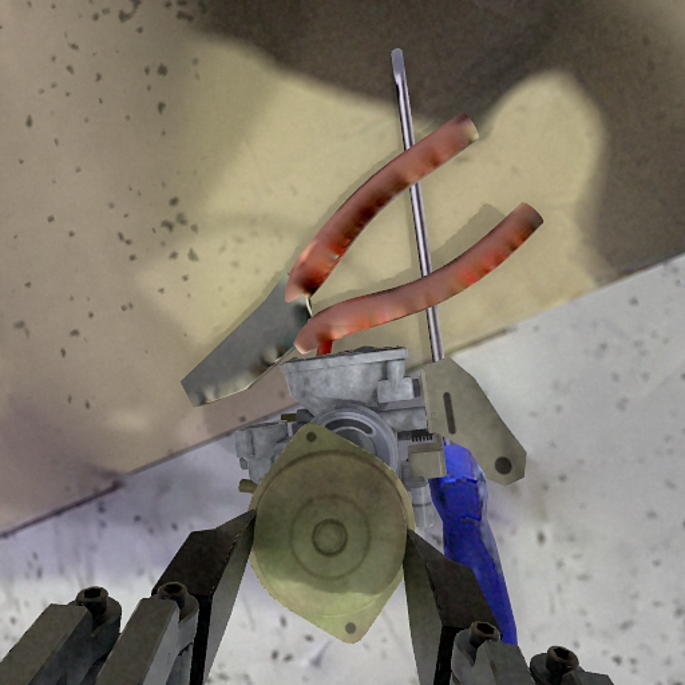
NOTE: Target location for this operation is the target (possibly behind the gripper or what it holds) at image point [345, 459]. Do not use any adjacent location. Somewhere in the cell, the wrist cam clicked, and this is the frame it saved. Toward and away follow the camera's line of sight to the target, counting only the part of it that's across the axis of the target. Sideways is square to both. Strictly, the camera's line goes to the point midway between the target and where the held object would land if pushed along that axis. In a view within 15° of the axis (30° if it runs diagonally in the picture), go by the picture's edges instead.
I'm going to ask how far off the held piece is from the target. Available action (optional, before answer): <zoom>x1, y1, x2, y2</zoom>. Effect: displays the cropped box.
<zoom>180, 340, 520, 680</zoom>
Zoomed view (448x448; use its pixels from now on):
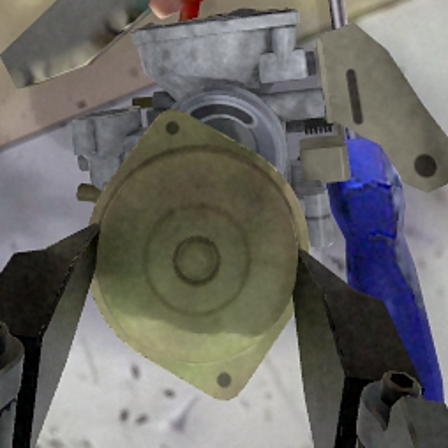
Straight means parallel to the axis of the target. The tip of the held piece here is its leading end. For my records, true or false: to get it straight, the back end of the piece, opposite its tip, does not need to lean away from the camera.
False
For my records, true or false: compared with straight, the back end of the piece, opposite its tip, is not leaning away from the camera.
True
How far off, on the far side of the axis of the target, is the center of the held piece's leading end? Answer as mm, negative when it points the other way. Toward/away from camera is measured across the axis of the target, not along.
16
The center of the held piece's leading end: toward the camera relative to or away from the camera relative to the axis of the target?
Away
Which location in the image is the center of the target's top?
(217, 157)
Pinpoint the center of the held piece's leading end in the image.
(197, 249)
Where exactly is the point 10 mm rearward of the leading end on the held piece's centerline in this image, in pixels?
(197, 258)
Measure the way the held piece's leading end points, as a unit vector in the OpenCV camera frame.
[-0.01, 0.16, 0.99]
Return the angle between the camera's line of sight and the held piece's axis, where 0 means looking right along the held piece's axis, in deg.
10.6 deg
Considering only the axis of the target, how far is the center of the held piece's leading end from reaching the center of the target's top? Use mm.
Unclear when looking along the axis: probably 21 to 41 mm. A side view would help.
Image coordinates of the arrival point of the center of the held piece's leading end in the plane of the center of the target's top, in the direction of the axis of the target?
(209, 220)
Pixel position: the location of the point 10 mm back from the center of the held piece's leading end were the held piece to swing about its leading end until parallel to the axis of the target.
(191, 265)
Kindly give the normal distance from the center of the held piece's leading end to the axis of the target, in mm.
17 mm
